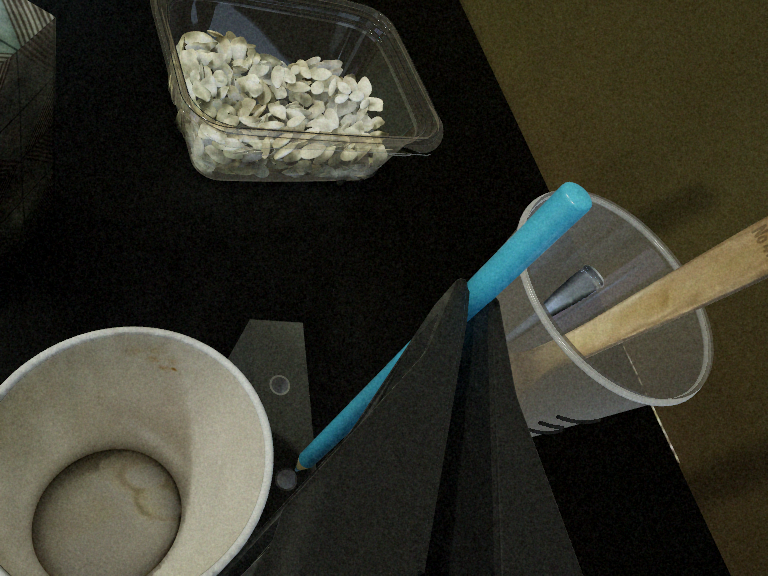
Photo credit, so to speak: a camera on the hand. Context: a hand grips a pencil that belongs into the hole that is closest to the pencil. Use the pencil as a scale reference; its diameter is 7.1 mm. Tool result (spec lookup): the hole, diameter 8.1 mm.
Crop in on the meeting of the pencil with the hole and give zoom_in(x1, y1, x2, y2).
zoom_in(240, 420, 340, 520)
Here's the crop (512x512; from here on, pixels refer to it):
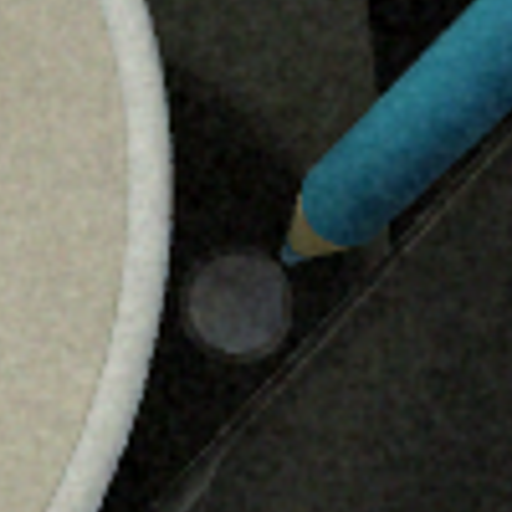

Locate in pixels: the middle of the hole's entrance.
[236, 303]

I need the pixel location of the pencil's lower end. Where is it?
[287, 257]

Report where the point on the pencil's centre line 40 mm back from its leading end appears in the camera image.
[460, 87]

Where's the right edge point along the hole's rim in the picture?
[282, 308]

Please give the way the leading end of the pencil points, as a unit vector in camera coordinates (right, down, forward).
[-0.42, 0.53, 0.73]

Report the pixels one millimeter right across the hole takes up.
11.4

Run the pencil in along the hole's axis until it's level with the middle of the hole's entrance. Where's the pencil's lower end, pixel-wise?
[228, 303]

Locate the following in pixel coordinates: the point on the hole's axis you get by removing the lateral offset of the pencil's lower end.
[295, 256]

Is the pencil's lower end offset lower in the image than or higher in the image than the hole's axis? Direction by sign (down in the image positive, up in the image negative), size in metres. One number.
0.0001

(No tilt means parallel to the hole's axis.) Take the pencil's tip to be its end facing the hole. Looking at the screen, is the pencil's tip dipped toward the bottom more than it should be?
Yes
